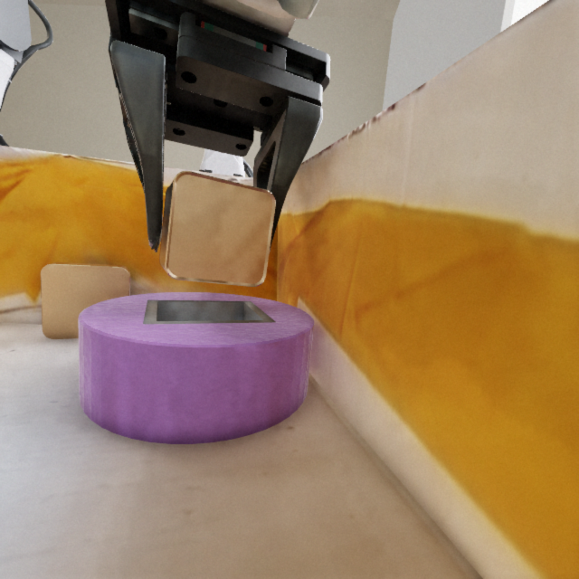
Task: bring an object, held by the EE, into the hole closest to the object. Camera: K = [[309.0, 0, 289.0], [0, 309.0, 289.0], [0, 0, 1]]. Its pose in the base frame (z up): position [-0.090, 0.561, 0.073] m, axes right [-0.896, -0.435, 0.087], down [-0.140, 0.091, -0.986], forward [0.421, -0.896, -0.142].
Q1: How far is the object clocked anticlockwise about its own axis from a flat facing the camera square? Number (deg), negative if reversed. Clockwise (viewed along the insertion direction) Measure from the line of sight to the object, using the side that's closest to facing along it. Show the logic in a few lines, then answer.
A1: Across its lower end, its midline runs from (165, 274) to (248, 282)
Square to the camera, that would run from (165, 274) to (250, 283)
So it's rolled about 12° anticlockwise
=> 12

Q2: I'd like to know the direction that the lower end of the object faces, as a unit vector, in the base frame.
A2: [0.03, 0.06, -1.00]

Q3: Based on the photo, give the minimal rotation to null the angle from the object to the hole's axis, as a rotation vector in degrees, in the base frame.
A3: [-3, 2, 0]

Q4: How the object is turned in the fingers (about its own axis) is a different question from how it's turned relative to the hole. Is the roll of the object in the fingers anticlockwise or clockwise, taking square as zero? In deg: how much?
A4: Anticlockwise, 4°

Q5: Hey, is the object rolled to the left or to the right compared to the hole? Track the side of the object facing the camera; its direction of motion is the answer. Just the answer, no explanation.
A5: Right

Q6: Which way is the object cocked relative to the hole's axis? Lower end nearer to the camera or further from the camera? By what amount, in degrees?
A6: Nearer, 1°

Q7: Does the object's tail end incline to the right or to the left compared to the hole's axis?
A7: Right

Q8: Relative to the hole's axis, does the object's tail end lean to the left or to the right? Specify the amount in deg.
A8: Right, 4°

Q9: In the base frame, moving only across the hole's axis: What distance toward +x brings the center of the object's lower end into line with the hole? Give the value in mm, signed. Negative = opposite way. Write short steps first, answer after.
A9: Move to the right ≈ 0.1 mm, along [-0.77, -0.64, 0.00]
Move further from the camera ≈ -4.0 mm, along [0.64, -0.77, 0.00]
x: 0.1 × -0.77 + -4.0 × 0.64 = -2.6 mm
=> -2.6
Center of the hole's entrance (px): (207, 310)
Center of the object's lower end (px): (209, 279)
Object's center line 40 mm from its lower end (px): (218, 199)
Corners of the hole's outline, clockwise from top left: (157, 301), (244, 302), (264, 320), (155, 321)
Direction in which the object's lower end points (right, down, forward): [-0.14, 0.98, 0.11]
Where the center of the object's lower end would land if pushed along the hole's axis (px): (207, 308)
